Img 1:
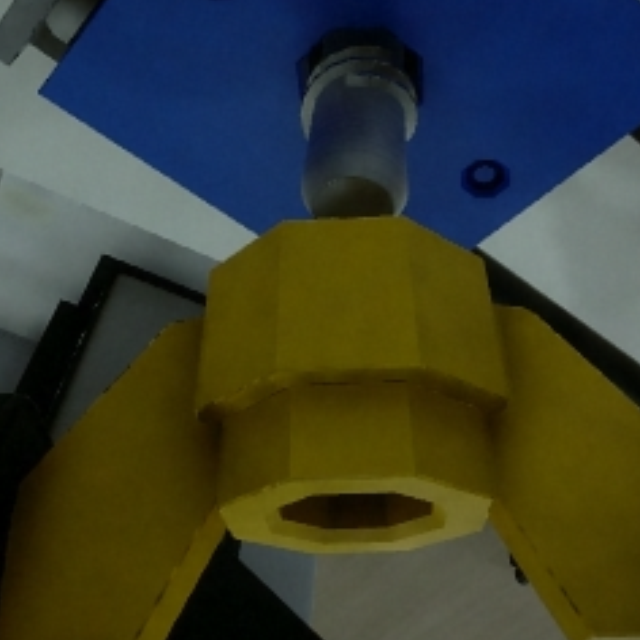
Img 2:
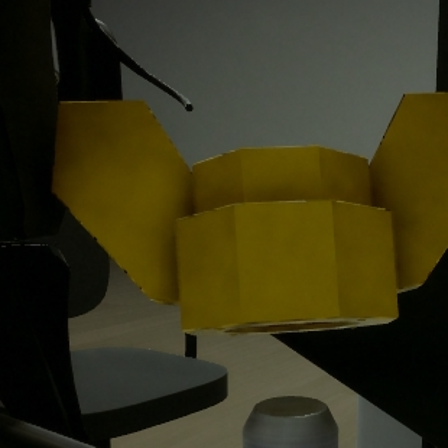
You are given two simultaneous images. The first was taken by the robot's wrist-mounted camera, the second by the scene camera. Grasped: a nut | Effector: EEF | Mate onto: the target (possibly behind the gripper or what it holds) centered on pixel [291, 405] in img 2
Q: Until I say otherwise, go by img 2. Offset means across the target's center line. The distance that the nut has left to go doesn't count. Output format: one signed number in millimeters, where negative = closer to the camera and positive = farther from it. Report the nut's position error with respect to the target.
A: 2.9
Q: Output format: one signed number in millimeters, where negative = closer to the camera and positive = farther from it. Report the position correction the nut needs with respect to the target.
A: -2.9
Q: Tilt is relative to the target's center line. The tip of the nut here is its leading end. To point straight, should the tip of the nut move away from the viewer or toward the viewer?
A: away
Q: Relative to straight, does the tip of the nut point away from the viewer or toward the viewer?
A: toward
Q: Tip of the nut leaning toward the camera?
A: Yes
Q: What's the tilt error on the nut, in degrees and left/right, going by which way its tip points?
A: 4° right
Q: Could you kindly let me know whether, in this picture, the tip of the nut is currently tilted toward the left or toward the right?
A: The tip is tilted toward the right.
